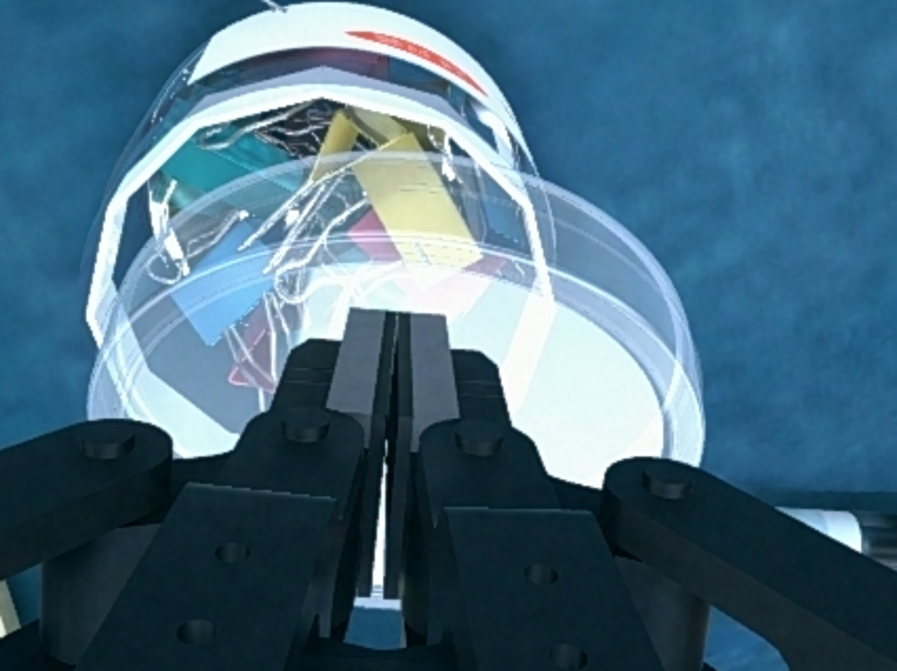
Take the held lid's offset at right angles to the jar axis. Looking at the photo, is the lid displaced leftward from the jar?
No
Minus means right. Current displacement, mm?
-14.6 mm
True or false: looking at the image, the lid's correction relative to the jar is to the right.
False
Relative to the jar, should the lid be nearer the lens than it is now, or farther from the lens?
Farther
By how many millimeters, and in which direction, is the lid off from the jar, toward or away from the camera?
2.1 mm toward the camera
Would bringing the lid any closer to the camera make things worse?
Yes
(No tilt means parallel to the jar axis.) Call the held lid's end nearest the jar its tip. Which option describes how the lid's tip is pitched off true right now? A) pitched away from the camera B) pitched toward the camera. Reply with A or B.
B
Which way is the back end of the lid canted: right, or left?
It's canted left.
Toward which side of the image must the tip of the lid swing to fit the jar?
Left
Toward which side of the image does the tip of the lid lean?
Right
